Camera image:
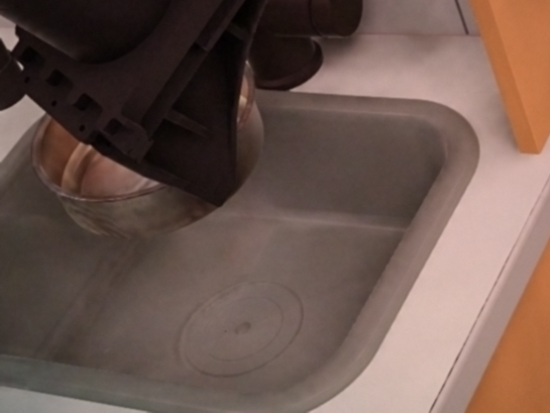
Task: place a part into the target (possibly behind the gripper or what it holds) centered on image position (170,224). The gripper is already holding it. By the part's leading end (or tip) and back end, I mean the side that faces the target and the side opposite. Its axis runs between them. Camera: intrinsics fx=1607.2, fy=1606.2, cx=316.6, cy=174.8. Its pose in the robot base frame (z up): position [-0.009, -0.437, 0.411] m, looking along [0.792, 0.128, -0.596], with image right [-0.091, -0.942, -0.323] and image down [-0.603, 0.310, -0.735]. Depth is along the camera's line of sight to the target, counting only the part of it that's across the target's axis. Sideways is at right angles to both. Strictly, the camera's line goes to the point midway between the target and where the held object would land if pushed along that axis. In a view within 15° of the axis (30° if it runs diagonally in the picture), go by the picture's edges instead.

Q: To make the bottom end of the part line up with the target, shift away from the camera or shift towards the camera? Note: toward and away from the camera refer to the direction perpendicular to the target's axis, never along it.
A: towards
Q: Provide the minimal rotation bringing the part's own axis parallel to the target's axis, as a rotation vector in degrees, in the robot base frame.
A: [-2, 3, 0]
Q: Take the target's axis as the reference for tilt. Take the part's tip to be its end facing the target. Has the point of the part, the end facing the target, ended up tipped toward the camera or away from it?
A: Away from it
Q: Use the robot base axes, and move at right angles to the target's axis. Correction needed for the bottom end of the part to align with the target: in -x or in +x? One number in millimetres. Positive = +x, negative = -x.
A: -8
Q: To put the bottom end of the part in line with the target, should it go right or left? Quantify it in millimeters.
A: 9 mm left
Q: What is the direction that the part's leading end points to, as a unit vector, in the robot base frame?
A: [0.05, 0.04, -1.00]
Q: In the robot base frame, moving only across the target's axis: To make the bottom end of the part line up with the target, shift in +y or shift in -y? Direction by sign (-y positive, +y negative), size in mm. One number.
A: -8
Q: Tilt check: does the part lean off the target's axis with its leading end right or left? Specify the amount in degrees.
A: 1.1° left
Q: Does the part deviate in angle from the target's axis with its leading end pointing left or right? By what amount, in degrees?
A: 1.1° left
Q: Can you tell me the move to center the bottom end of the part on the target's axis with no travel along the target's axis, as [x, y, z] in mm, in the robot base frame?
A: [-7.5, 7.5, 0.0]
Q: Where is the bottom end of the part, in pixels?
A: (165, 167)
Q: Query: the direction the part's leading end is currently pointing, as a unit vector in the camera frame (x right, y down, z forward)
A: [0.28, 0.71, 0.64]
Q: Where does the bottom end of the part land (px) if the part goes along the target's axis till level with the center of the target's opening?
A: (186, 207)
